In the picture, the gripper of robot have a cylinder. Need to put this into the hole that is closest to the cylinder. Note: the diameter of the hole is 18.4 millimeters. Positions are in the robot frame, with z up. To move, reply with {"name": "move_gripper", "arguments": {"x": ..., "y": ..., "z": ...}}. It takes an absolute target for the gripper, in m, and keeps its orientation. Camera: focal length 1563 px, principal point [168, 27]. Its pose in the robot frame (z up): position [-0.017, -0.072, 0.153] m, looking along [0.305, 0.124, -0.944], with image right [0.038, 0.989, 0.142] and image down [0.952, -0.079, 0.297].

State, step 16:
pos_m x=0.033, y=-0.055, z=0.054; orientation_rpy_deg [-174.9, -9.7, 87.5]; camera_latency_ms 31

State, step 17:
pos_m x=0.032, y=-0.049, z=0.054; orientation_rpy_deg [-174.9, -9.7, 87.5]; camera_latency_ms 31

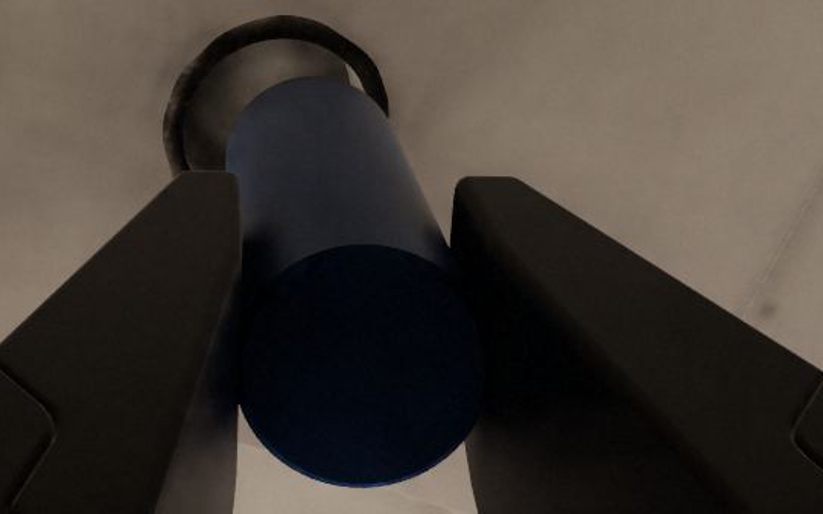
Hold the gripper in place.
{"name": "move_gripper", "arguments": {"x": 0.032, "y": -0.049, "z": 0.054}}
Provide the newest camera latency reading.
31 ms
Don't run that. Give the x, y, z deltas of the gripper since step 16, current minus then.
x=-0.001, y=0.006, z=0.000
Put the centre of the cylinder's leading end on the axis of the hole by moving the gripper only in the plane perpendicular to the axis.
{"name": "move_gripper", "arguments": {"x": 0.032, "y": -0.051, "z": 0.054}}
